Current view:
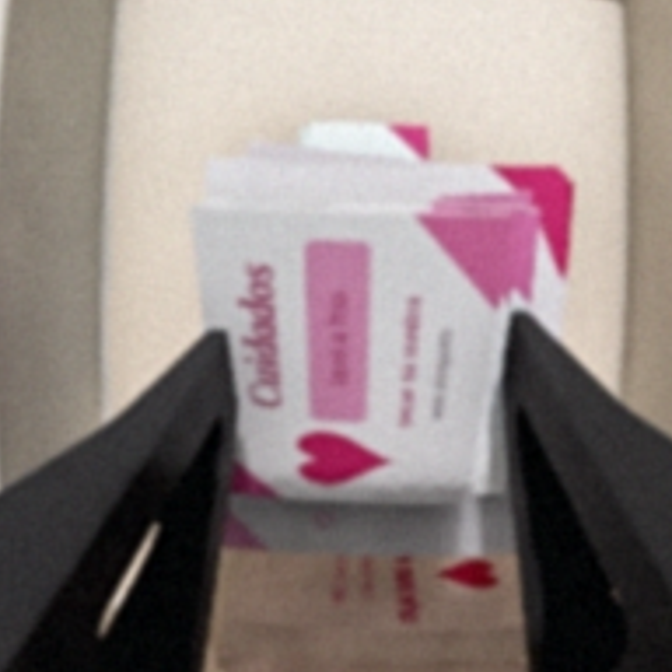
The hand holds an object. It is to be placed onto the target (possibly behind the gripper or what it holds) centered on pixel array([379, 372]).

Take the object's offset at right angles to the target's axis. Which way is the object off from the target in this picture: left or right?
right
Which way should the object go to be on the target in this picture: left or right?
left
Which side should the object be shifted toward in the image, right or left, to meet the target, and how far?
Left, 1 mm
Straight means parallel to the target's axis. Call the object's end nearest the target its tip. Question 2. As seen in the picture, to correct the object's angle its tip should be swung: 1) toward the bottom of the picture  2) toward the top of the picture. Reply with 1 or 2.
1
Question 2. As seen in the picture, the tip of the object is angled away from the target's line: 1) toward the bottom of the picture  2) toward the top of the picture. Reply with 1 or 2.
2
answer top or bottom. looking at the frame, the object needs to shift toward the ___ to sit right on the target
bottom
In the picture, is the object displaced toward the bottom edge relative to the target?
No
